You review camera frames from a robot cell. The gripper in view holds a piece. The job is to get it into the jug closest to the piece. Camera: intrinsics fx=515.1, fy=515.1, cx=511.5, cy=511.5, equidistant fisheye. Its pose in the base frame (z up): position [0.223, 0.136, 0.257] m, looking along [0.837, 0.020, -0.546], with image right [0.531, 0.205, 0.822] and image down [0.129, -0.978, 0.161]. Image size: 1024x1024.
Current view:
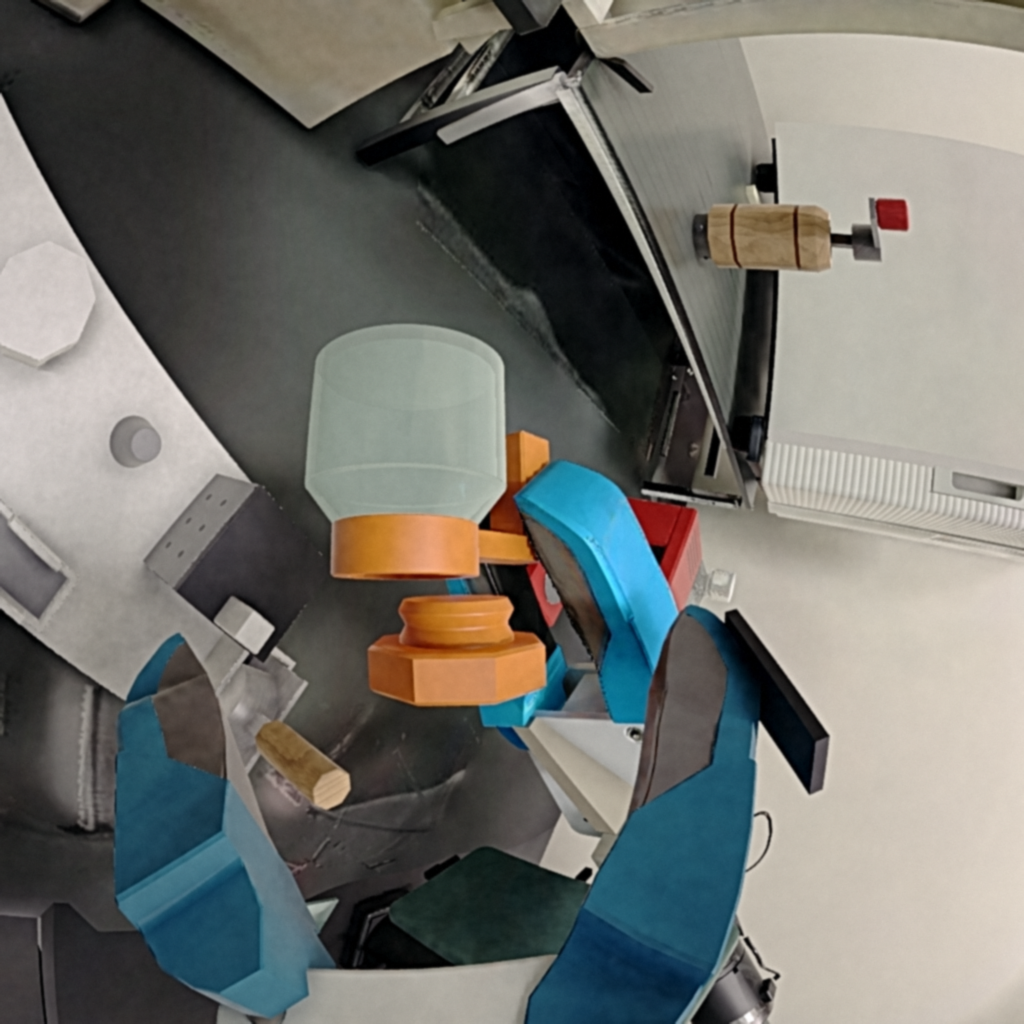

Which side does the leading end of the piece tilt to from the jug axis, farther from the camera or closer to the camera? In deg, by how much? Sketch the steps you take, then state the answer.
If it were straight, the piece would be seen about 90° from end-on
It's seen about 94° from end-on
Its tail end leans 94 - 90 = 4° farther from the camera, so its leading end points closer to the camera
Answer: 4 degrees closer

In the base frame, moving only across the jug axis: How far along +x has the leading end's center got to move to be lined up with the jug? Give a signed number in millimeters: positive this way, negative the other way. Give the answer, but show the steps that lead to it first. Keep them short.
Move right ≈ -13.4 mm, along [0.66, 0.20, 0.72]
Move farther from the camera ≈ 4.5 mm, along [0.75, -0.18, -0.63]
x: -13.4 × 0.66 + 4.5 × 0.75 = -5.5 mm
Answer: -5.5

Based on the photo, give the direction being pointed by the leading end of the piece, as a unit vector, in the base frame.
[-0.06, 0.97, -0.23]

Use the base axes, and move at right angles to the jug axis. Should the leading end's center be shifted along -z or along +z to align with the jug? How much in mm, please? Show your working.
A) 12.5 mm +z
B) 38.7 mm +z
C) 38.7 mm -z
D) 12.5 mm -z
Move right ≈ -13.4 mm, along [0.66, 0.20, 0.72]
Move farther from the camera ≈ 4.5 mm, along [0.75, -0.18, -0.63]
z: -13.4 × 0.72 + 4.5 × -0.63 = -12.5 mm
Answer: D

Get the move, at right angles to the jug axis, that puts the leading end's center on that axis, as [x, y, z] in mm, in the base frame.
[-5.4, -3.5, -12.6]

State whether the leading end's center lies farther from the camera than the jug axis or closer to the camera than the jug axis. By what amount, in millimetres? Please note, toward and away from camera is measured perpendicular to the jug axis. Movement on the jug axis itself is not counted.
Hard to tell from this view: somewhere between 19.0 mm closer and 2.0 mm closer. I'd look again from closer, or from another side.
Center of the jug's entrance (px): (405, 576)
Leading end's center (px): (455, 598)
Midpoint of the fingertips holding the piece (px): (456, 668)
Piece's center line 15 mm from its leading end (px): (457, 654)
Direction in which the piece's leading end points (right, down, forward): [-0.03, -0.99, 0.10]
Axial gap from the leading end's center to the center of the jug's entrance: 6.0 mm
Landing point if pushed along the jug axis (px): (455, 575)
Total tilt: 4 degrees
